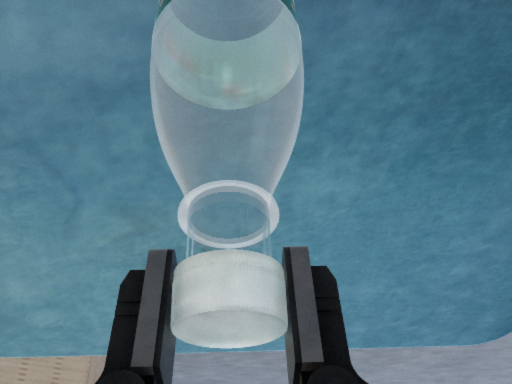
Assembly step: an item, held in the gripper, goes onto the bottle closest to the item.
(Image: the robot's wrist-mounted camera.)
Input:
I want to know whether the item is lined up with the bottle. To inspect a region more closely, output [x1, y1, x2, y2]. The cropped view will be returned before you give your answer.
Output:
[120, 224, 280, 384]
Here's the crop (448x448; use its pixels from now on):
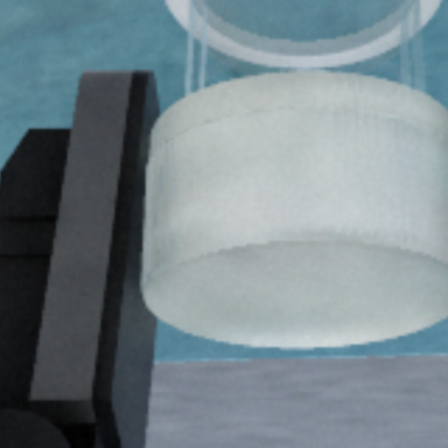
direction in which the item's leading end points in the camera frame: [-0.03, -0.84, 0.53]
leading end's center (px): [305, 138]
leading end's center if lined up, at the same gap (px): [305, 148]
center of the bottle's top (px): [304, 112]
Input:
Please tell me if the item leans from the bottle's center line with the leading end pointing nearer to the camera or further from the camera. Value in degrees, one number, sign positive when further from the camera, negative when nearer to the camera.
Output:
-10
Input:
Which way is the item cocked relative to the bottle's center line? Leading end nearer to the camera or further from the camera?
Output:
nearer
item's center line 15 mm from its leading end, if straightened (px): [305, 272]
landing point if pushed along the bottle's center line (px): [305, 101]
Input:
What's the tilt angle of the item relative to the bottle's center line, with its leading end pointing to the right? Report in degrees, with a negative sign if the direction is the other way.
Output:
0
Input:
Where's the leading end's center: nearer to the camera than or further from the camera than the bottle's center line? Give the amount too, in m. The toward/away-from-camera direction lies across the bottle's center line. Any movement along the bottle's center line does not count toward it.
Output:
nearer, 0.0018 m
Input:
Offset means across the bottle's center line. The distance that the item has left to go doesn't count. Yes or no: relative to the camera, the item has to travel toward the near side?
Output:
No
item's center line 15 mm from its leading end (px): [306, 284]
